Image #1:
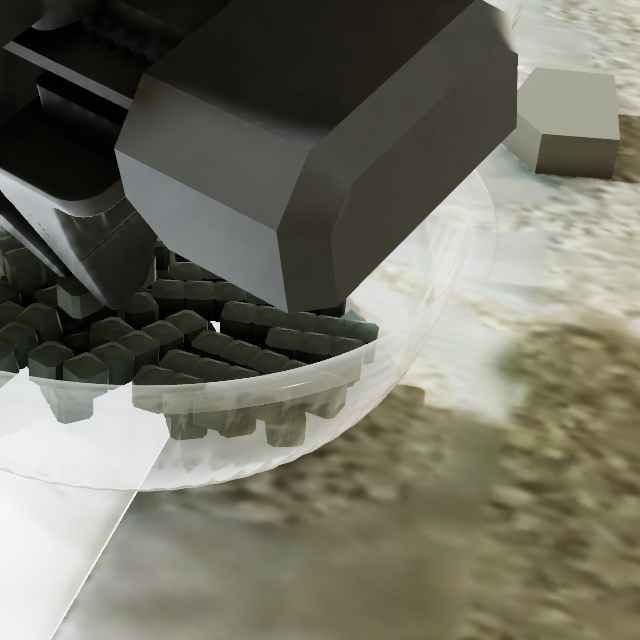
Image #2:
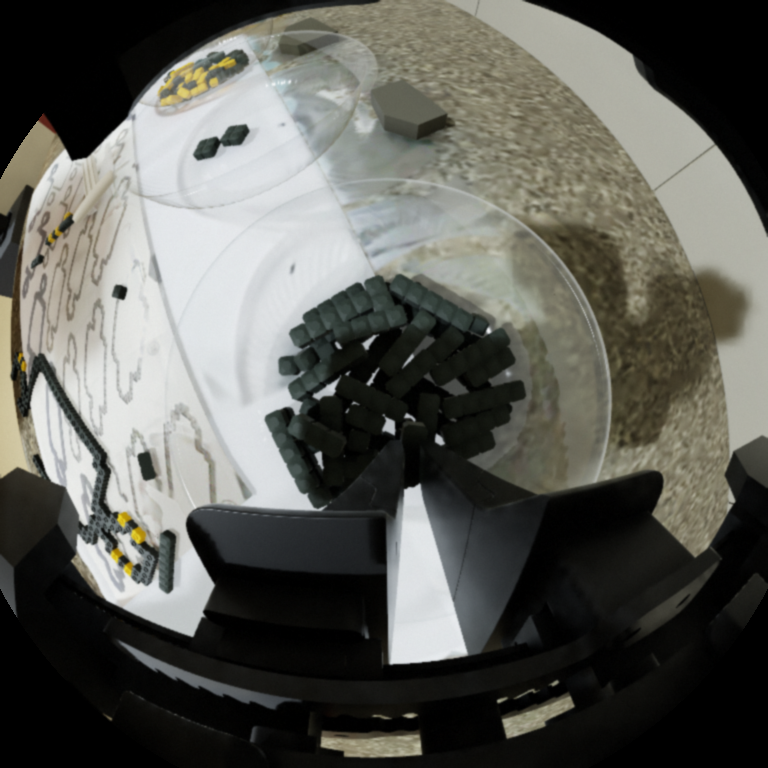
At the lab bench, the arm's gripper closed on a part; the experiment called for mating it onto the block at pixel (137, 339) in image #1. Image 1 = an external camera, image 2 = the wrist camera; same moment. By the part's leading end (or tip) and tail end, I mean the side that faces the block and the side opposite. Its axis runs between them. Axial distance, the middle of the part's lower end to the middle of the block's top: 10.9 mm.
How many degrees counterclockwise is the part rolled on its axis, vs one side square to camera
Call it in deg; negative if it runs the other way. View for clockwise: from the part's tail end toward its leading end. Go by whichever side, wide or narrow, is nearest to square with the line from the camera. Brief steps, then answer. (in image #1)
Across its leading end, its midline runs from [65, 311] to [148, 272]
Square to the camera, that would run from [56, 294] to [158, 288]
So it's rolled about 33° counterclockwise
Final answer: 33
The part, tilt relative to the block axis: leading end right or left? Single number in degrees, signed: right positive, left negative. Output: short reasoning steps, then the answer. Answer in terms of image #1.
Leading end at [107, 291]
10 mm back along its center line: [105, 256]
If it were straight, that would be at [108, 254]
The difference has a component of 2.3 px left
At about 4.5 px/mm, that's 2.3 / 4.5 = 0.5 mm
Its tail end leans asin(0.5 / 10) = 3° that way, so its leading end points right
Final answer: 3
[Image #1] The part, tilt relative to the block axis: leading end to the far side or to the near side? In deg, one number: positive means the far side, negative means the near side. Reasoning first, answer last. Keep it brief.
If it were straight, the part would be seen about 57° from end-on
It's seen about 52° from end-on
Its tail end leans 57 - 52 = 5° to the near side, so its leading end points to the far side
Final answer: 5
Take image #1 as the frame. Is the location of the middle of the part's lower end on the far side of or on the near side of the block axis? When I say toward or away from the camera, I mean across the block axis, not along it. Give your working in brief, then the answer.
Image #1: leading end at [107, 291], block at [137, 339]
Image #2: leading end at [409, 451], block at [425, 439]
Let g be the gap along the axis, d the offset away from image #1's camera, and s the offset to the right in image #1
s ≈ -6.9 mm
In image #1 it looks 10.9 mm out along the axis: 0.82 g + 0.57 d + 0.01 s = 10.9
In image #2 it looks -0.2 mm out along the axis: 0.22 g - 0.97 d - 0.12 s = -0.2
Solving: g = 10.9 mm, d = 3.5 mm
Final answer: Far side
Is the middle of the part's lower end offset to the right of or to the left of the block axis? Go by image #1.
Left
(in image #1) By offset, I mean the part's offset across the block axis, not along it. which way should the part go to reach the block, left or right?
right
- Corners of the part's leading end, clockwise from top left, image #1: [54, 302], [137, 263], [159, 281], [76, 321]
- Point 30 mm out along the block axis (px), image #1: [139, 228]
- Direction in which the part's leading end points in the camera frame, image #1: [-0.04, 0.77, 0.64]
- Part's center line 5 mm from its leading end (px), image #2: [410, 455]
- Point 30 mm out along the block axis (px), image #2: [438, 456]
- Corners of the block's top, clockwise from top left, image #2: [420, 392], [441, 394], [429, 484], [408, 483]
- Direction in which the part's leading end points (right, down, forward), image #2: [-0.03, -0.09, 1.00]
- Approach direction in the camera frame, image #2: [0.00, 0.02, 1.00]
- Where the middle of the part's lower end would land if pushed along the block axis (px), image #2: [407, 446]
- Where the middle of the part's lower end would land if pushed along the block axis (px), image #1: [107, 330]
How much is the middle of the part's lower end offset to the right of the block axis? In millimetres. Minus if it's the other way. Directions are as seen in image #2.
-7.3
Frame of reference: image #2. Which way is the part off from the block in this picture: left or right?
left
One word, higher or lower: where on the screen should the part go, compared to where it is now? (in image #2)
higher
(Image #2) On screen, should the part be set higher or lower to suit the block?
higher
